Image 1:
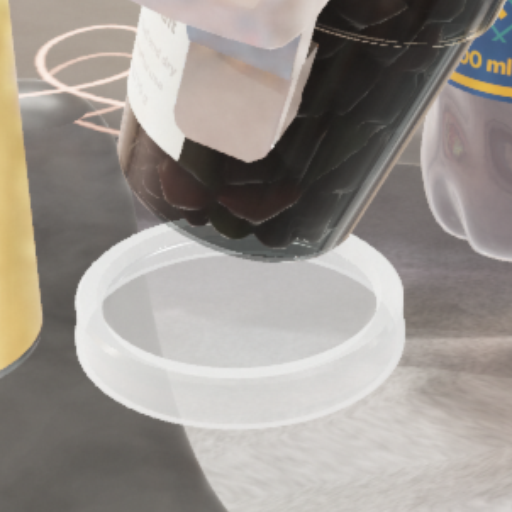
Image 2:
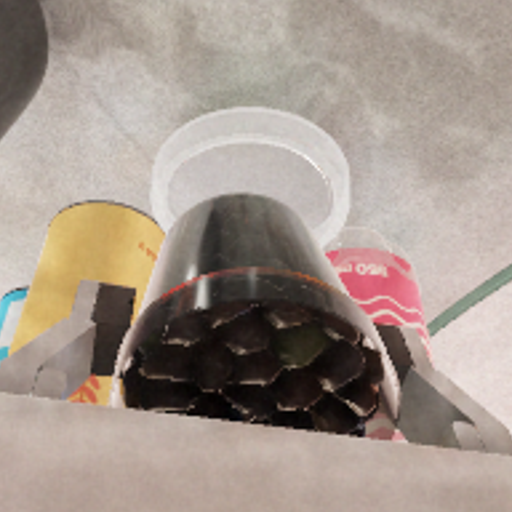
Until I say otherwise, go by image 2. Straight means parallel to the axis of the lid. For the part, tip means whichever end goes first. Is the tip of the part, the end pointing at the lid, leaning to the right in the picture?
No

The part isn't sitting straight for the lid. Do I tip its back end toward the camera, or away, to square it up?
Away

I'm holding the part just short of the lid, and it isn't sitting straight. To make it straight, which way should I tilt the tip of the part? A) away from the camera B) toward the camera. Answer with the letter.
B

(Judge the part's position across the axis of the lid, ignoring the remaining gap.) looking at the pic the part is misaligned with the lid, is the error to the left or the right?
to the left

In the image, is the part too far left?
Yes

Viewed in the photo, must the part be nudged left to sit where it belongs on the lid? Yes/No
No
